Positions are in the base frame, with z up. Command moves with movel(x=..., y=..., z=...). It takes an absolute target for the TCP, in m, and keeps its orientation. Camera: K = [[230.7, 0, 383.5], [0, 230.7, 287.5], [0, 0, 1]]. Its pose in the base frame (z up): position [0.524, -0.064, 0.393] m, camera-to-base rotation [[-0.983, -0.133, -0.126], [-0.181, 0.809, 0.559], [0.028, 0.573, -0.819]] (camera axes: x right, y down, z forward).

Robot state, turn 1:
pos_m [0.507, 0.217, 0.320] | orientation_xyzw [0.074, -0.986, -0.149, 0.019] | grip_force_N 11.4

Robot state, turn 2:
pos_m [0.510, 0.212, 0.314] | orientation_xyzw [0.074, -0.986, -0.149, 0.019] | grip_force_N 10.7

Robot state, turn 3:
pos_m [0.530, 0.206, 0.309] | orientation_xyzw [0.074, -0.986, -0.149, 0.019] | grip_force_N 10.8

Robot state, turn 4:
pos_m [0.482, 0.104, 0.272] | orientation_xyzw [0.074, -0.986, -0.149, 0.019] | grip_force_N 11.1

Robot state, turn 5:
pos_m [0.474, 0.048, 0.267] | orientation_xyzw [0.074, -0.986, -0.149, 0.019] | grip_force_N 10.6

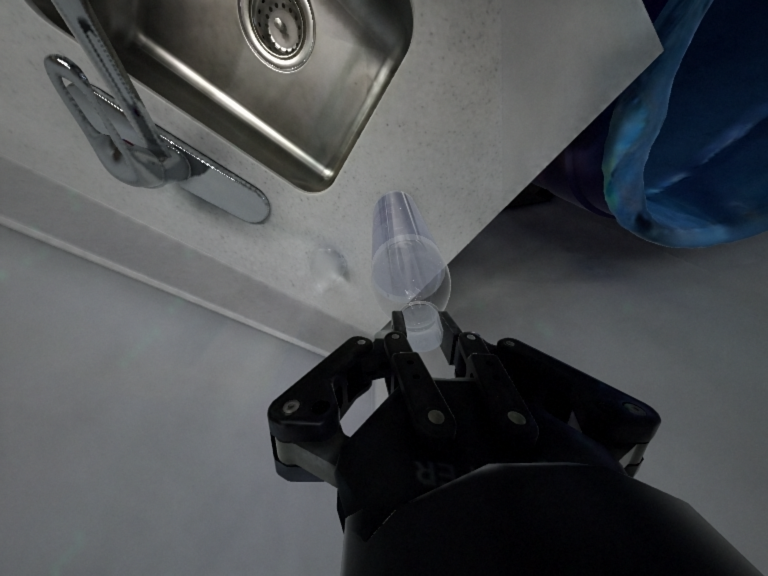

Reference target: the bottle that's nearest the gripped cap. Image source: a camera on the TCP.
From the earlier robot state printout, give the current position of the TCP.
[0.474, 0.048, 0.267]
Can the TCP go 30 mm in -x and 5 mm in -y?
movel(x=0.444, y=0.043, z=0.267)
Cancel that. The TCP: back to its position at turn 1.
movel(x=0.507, y=0.217, z=0.320)
